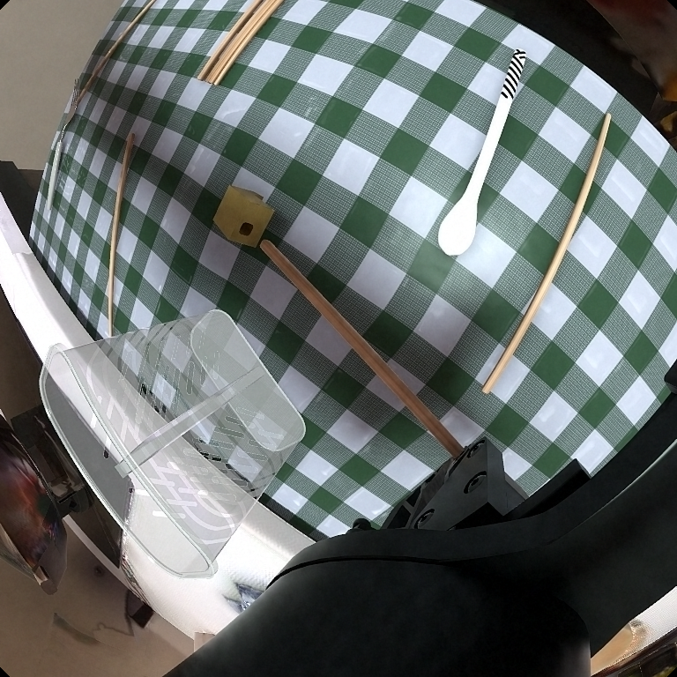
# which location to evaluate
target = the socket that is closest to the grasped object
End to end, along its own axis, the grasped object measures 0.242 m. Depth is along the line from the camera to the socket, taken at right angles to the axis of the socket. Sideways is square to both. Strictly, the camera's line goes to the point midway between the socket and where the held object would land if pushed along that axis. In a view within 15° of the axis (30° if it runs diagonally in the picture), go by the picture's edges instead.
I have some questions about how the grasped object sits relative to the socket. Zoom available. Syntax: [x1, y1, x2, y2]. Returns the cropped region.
[220, 190, 320, 290]
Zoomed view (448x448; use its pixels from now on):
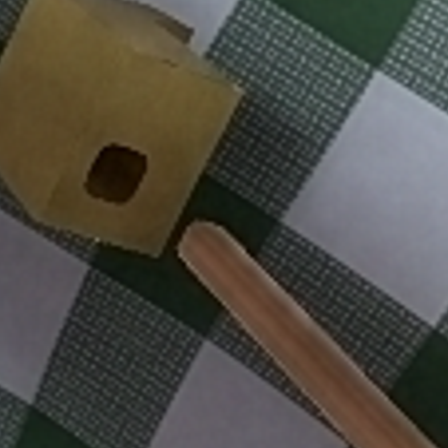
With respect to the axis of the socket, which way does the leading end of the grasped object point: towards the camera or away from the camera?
Towards
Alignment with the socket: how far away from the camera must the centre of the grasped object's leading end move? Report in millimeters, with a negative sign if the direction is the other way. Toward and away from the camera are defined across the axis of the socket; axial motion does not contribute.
-4
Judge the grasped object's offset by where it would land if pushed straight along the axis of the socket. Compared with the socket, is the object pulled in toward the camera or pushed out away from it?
Pushed out
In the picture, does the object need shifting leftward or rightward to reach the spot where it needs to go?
It needs shifting leftward.
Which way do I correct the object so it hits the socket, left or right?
left
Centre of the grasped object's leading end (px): (196, 236)
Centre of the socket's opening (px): (116, 174)
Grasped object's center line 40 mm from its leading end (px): (361, 412)
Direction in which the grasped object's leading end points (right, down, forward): [-0.63, -0.69, 0.36]
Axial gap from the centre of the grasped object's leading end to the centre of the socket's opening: 21 mm
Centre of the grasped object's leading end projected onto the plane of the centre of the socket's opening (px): (141, 180)
